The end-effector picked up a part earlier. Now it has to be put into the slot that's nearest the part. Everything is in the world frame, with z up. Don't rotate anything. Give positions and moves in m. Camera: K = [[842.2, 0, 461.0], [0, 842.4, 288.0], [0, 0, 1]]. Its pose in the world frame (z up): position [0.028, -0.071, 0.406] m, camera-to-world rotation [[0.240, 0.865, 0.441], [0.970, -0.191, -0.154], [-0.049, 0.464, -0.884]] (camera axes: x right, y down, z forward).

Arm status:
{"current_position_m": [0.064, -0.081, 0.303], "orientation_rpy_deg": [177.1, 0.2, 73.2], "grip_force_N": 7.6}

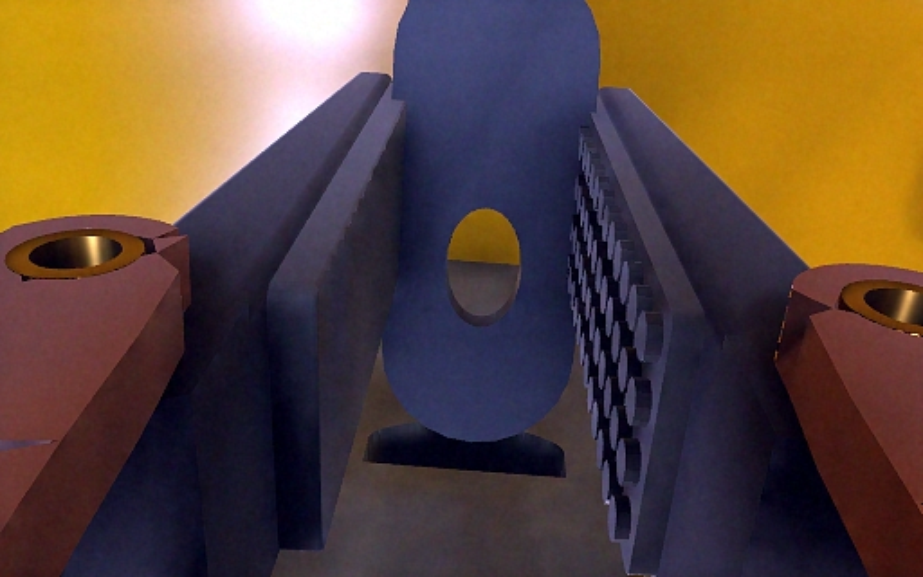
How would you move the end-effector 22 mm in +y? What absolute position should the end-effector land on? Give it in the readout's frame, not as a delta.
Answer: [0.064, -0.059, 0.303]

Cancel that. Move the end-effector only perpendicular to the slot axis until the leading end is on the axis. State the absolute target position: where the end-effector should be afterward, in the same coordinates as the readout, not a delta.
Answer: [0.064, -0.082, 0.294]
